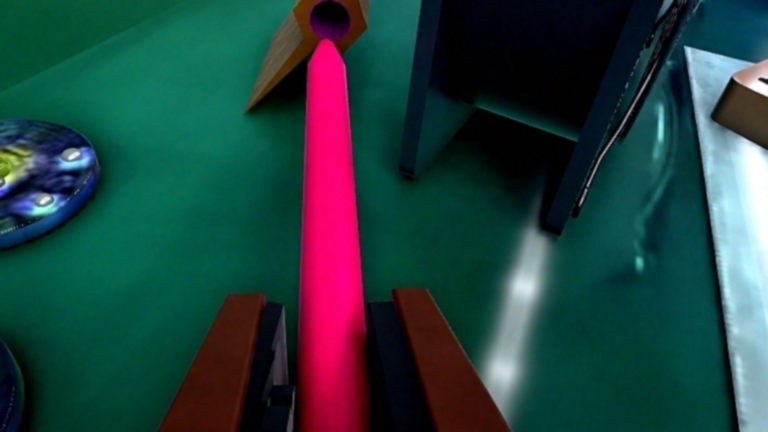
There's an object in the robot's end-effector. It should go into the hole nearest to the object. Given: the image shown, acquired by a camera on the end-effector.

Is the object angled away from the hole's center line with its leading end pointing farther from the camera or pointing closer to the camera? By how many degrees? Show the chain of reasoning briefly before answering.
If it were straight, the object would be seen about 26° from end-on
It's seen about 24° from end-on
Its rear end leans 26 - 24 = 2° closer to the camera, so its leading end points farther from the camera
Answer: 2° farther

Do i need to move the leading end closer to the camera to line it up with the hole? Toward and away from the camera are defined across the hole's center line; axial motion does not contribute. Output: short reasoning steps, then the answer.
Leading end at x=326, y=47, hole at x=330, y=20
Gap along the axis ≈ 1.7 mm
Pushed straight in, it lands at x=326, y=43
Its miss has a component of 23.5 px farther from the camera
Scale that way ≈ 4.04 px/mm
Offset = 23.5 / 4.04 = 5.8 mm
Answer: Yes

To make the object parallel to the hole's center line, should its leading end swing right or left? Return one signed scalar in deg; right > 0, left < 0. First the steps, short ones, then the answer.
Leading end at x=326, y=47
50 mm back along its center line: x=328, y=173
If it were straight, that would be at x=299, y=179
The difference has a component of 27.7 px right
At about 5.99 px/mm, that's 27.7 / 5.99 = 4.6 mm
Its rear end leans asin(4.6 / 50) = 5° that way, so its leading end points left
Answer: 5

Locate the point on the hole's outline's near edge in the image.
x=334, y=0

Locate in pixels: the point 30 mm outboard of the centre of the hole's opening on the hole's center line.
x=316, y=84

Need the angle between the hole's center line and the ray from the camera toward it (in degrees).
23
